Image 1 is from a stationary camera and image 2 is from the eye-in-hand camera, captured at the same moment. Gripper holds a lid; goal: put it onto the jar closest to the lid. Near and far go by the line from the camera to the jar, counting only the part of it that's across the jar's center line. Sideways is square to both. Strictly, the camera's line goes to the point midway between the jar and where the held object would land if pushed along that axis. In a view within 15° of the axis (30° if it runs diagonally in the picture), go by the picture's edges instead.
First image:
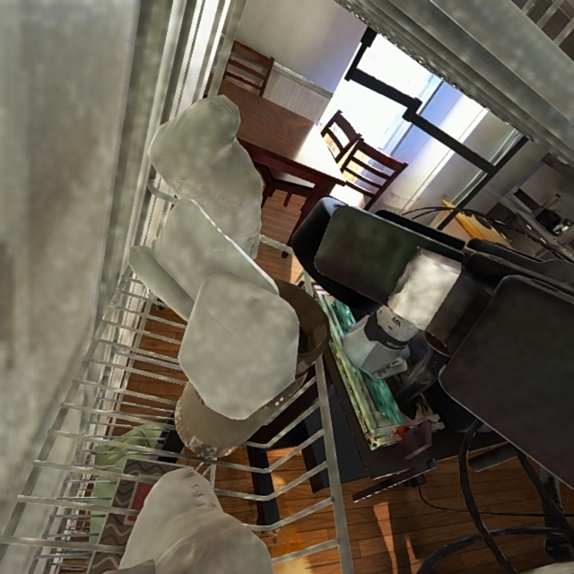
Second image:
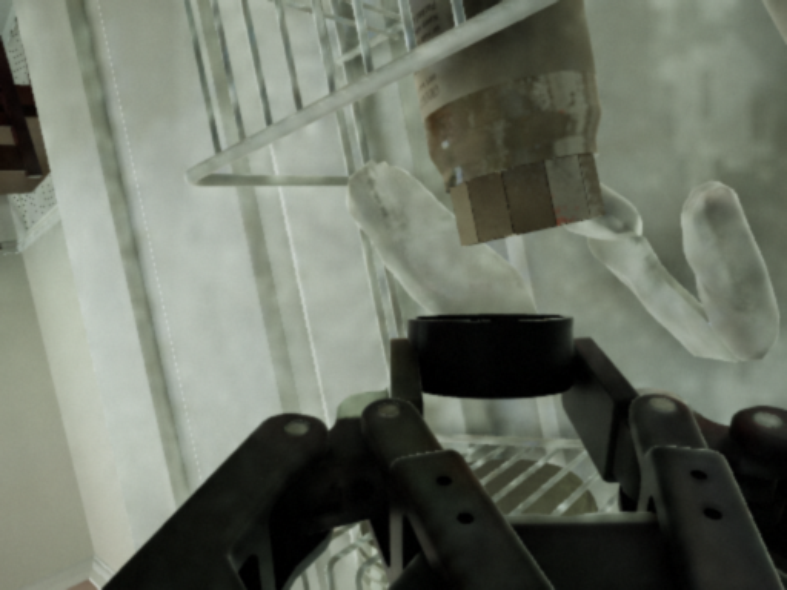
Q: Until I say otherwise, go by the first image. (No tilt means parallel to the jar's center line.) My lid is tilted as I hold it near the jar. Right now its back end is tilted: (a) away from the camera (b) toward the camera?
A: a
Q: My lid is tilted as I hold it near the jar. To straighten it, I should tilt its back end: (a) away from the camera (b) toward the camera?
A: b
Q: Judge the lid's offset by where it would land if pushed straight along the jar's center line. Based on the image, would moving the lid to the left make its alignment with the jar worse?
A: No
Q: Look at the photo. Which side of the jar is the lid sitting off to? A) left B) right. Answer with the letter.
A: B
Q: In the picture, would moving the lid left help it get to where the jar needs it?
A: Yes
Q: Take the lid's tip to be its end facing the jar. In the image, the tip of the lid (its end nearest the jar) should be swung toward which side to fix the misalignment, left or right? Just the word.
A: right
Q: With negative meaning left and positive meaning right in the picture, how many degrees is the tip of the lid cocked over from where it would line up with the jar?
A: -5°
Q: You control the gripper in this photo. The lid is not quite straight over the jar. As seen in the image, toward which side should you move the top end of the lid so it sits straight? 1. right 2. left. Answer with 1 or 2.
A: 2
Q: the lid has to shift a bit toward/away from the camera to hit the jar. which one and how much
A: toward, 16 mm
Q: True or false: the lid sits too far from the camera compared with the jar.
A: True
